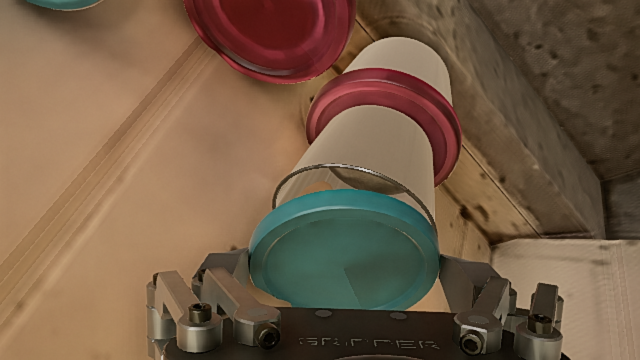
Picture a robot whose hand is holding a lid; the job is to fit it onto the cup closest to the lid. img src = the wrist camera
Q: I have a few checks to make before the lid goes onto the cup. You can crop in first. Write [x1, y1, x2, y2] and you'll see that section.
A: [200, 20, 540, 360]
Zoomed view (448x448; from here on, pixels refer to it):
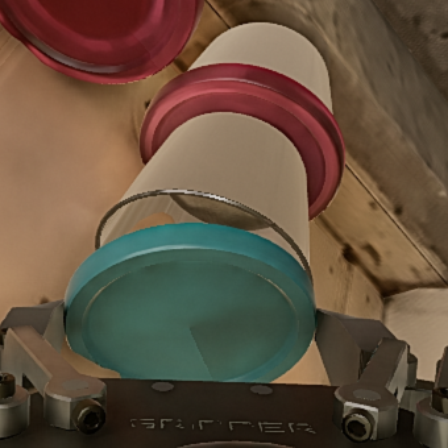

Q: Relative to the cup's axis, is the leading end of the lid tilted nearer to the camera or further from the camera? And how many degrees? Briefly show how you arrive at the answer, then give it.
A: If it were straight, the lid would be seen about 56° from end-on
It's seen about 51° from end-on
Its back end leans 56 - 51 = 5° nearer to the camera, so its leading end points further from the camera
Answer: 5° further

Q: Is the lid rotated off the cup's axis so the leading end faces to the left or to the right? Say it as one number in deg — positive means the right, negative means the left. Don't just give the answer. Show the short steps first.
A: Leading end at (188, 311)
10 mm back along its center line: (189, 336)
If it were straight, that would be at (180, 336)
The difference has a component of 8.3 px to the right
At about 3.17 px/mm, that's 8.3 / 3.17 = 2.6 mm
Its back end leans asin(2.6 / 10) = 15° that way, so its leading end points to the left
Answer: -15
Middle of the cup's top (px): (199, 273)
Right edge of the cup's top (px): (308, 309)
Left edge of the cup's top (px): (93, 238)
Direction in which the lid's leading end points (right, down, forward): [0.01, -0.68, 0.73]
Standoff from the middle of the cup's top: 16.0 mm
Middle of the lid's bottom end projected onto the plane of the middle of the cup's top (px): (200, 274)
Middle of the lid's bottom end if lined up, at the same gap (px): (187, 310)
